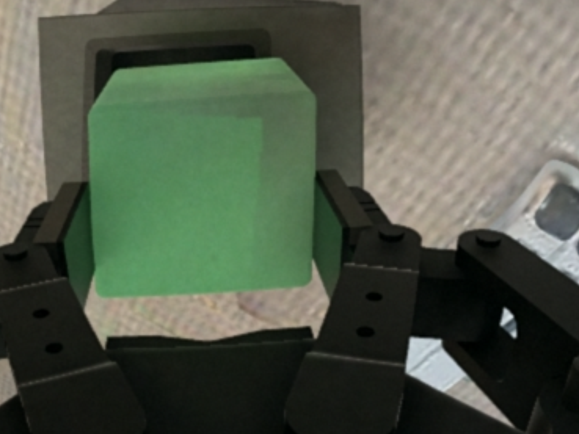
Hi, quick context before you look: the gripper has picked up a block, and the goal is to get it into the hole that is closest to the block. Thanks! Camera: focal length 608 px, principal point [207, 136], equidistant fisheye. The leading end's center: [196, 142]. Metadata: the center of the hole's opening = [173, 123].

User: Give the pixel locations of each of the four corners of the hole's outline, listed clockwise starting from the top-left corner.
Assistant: [85, 47], [258, 39], [263, 200], [93, 204]
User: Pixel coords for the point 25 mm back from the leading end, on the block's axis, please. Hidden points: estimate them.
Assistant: [198, 169]
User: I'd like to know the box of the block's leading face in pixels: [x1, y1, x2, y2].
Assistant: [101, 57, 285, 221]
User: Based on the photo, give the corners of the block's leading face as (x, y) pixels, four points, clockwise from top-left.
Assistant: [101, 67], [284, 57], [285, 212], [116, 221]
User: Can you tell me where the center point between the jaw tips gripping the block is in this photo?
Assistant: [201, 215]
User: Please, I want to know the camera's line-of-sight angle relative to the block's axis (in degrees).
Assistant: 18
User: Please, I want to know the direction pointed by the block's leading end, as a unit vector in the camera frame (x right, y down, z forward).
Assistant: [-0.04, -0.29, 0.96]
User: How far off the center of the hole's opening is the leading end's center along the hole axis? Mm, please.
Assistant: Unclear when looking along the axis: roughly 0 to 16 mm. A look from the side would help.
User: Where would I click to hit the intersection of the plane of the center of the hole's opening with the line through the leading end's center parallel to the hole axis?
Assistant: [197, 140]
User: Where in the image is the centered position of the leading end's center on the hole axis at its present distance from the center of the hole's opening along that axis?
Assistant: [171, 125]
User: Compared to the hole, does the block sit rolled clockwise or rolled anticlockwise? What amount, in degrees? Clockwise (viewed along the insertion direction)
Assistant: 1 degree anticlockwise
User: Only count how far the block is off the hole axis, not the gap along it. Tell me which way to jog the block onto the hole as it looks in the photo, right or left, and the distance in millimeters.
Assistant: Left, 8 millimeters
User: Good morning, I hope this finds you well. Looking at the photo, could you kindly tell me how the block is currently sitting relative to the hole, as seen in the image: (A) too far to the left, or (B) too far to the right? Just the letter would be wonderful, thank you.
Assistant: B
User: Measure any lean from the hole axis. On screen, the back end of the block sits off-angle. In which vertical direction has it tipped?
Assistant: Down
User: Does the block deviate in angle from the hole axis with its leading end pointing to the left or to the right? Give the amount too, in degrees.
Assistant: 4 degrees left
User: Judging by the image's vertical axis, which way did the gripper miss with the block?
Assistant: Down
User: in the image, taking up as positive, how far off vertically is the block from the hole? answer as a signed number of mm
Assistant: -5 mm
